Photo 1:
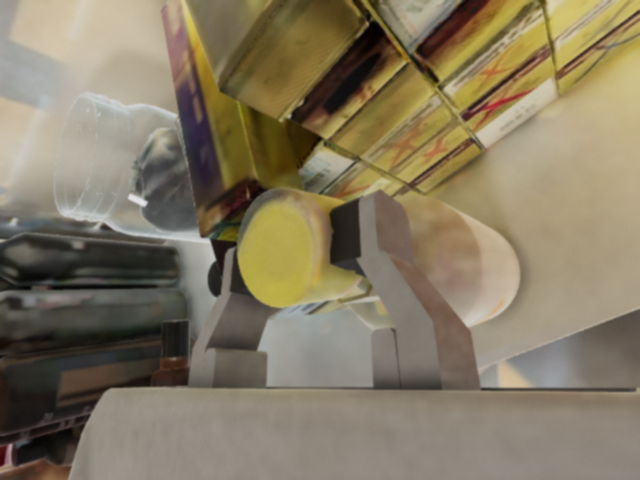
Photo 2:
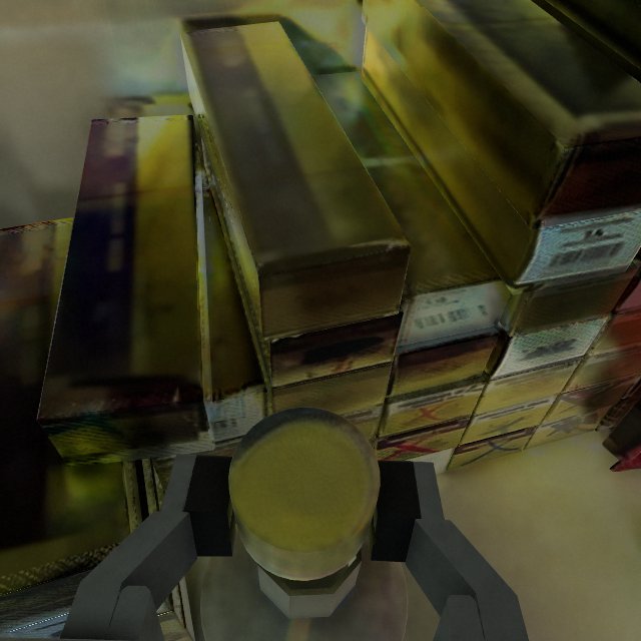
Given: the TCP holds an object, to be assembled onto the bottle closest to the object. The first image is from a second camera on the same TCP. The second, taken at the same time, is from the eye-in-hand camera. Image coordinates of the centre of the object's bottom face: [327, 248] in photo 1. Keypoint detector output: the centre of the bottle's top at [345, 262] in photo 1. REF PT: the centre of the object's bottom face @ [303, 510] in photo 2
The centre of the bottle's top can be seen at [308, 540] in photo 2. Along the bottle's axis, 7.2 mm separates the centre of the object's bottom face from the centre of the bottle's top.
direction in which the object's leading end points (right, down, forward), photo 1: [0.62, 0.04, 0.78]
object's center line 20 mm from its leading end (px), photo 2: [304, 480]
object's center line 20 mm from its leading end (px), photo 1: [285, 247]
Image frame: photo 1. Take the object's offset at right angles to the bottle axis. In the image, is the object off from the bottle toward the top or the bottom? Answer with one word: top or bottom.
top
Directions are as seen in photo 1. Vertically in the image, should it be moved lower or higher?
Lower
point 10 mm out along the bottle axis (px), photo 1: [328, 261]
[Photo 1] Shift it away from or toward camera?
Toward
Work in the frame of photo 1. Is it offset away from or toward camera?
Away
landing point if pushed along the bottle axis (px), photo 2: [302, 521]
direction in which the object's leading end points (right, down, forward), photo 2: [-0.03, 0.61, 0.79]
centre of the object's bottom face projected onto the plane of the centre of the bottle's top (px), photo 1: [339, 250]
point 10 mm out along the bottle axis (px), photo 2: [310, 525]
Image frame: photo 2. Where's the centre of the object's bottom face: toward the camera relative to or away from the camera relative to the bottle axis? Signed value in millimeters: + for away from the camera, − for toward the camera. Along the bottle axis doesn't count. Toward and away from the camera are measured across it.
4.8
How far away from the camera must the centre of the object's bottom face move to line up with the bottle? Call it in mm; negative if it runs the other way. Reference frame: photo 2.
-4.8
